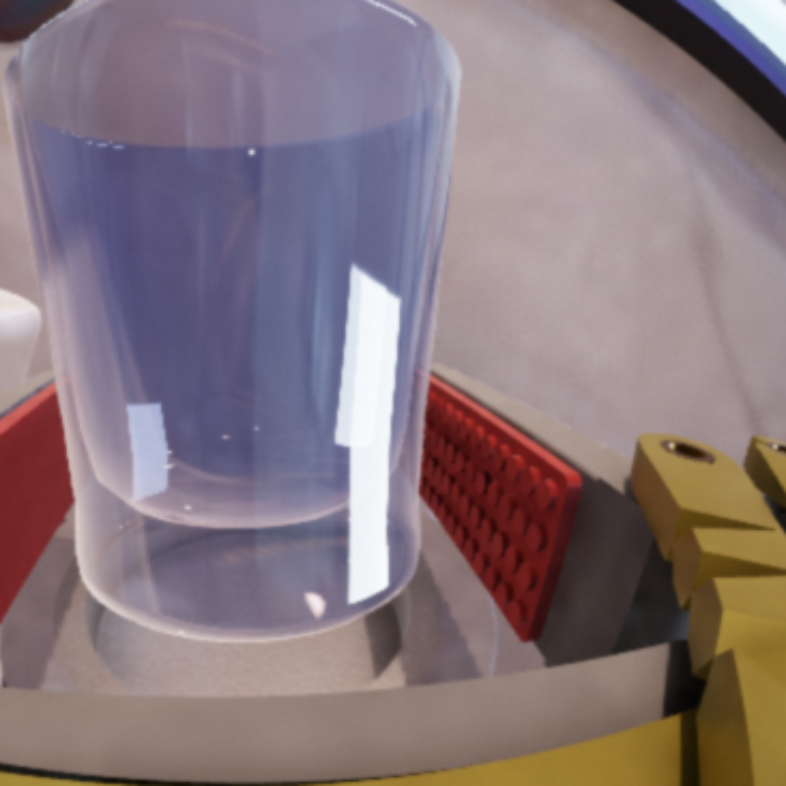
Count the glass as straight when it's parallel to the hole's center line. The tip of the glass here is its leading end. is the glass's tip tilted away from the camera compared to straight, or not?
no
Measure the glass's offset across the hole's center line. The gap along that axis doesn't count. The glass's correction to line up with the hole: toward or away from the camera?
Toward
